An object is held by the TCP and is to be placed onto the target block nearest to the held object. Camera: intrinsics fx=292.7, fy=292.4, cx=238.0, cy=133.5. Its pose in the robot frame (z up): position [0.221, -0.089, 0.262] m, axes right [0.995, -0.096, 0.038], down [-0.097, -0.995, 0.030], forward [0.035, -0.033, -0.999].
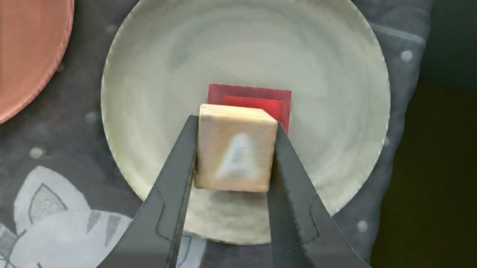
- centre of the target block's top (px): (252, 128)
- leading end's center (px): (229, 136)
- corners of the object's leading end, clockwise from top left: (200, 103), (263, 108), (256, 167), (195, 164)
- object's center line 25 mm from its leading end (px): (234, 152)
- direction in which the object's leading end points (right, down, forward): [-0.11, -0.24, 0.97]
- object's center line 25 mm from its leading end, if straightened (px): (229, 139)
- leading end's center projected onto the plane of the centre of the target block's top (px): (229, 136)
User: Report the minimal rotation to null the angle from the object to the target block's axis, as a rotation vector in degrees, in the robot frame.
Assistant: [-12, -3, 0]
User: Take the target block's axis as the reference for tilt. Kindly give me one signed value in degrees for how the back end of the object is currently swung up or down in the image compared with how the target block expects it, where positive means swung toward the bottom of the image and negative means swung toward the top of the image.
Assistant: +12°
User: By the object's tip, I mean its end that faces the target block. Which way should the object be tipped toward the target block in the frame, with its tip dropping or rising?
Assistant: dropping
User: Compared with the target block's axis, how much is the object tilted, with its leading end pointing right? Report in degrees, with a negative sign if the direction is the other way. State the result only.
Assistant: -4
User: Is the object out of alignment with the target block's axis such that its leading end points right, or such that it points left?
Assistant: left
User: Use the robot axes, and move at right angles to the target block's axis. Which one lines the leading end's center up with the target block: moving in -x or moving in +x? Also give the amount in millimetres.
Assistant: +x, 11.7 mm
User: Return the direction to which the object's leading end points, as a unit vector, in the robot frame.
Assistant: [-0.05, 0.21, -0.98]
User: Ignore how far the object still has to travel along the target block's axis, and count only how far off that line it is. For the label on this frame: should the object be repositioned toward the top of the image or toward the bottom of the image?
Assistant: Top
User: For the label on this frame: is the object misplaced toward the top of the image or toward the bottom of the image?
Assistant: Bottom
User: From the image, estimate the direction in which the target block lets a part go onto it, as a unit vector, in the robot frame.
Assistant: [0.00, 0.00, -1.00]
